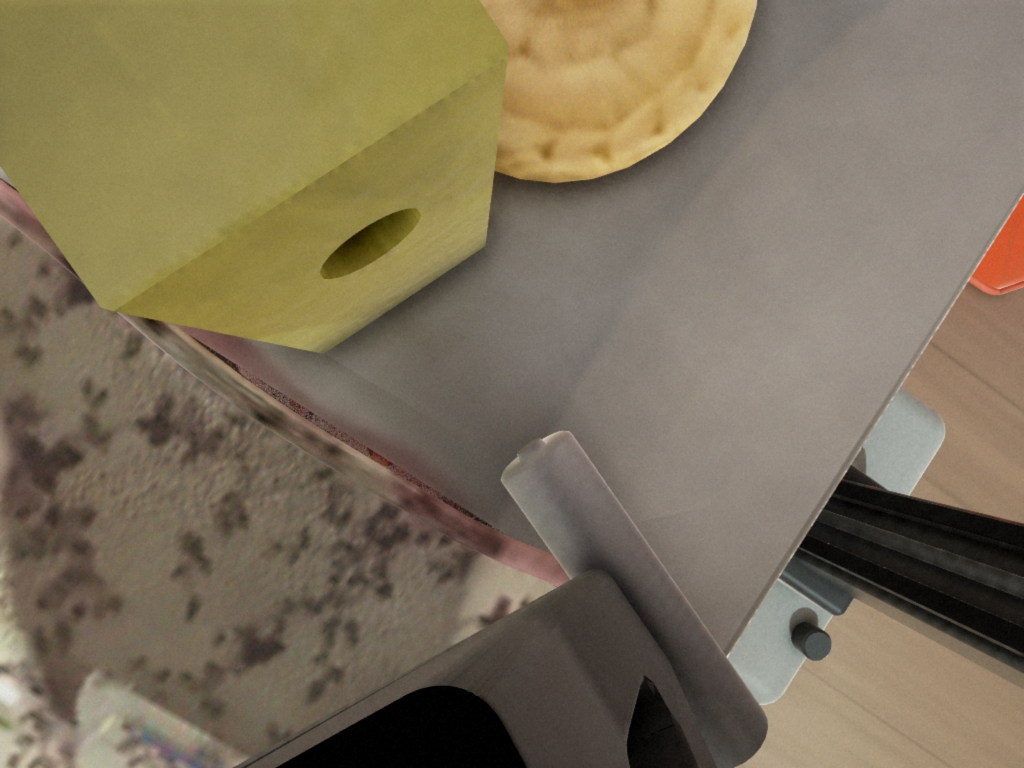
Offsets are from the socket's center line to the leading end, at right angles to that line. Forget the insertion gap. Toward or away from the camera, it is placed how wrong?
Too much toward the camera
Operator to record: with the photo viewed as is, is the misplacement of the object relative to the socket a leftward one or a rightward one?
Rightward
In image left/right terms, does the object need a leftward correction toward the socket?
Yes
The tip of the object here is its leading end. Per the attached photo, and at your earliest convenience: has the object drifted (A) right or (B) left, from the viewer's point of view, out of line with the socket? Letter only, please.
A
